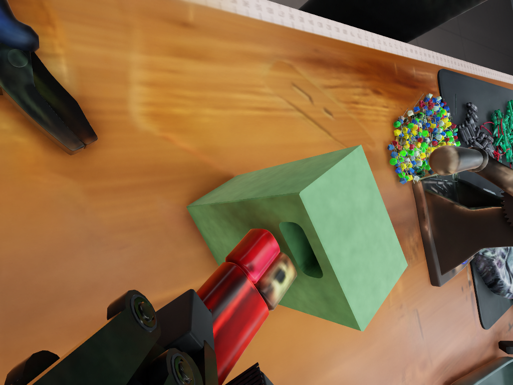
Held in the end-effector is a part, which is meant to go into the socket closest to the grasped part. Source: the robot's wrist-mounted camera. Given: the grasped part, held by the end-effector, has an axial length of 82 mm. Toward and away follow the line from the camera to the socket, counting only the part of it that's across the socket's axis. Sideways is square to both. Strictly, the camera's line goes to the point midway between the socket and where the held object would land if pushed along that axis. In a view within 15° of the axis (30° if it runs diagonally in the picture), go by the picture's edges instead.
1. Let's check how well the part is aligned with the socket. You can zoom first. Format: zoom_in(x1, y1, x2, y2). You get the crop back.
zoom_in(170, 165, 390, 385)
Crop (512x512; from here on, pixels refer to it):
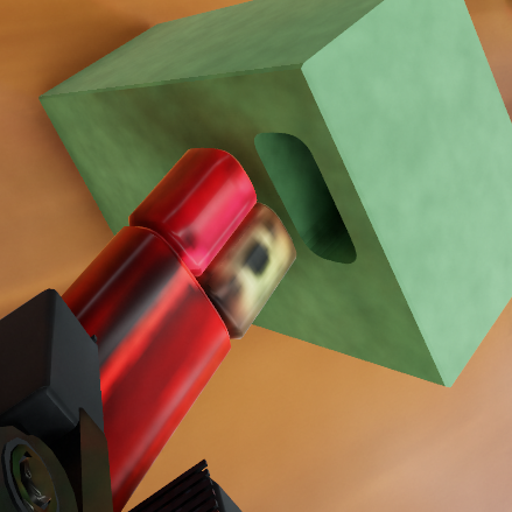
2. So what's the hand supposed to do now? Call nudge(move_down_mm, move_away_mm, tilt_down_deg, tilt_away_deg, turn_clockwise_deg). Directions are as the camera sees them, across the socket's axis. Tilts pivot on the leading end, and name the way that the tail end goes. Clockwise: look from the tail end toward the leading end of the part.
nudge(5.4, -2.5, -9, 1, 0)
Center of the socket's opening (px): (305, 198)
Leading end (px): (248, 198)
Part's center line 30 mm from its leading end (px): (111, 374)
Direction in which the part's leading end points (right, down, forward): [0.57, -0.57, 0.59]
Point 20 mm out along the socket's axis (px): (209, 290)
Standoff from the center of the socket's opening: 5.4 mm
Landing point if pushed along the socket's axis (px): (272, 176)
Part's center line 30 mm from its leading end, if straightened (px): (83, 345)
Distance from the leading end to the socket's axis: 5.9 mm
